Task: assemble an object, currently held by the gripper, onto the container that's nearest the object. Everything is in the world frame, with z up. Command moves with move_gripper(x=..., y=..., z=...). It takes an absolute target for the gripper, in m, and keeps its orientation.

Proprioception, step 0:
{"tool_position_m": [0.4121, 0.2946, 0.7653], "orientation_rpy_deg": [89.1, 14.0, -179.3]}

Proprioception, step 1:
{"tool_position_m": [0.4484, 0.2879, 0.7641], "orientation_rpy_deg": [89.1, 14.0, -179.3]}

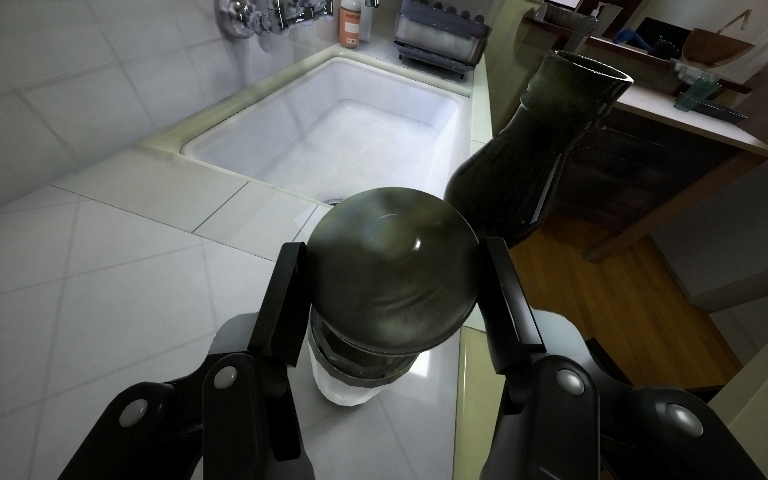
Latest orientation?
[89.1, 14.0, -179.3]
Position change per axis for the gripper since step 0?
[0.0363, -0.0067, -0.0012]
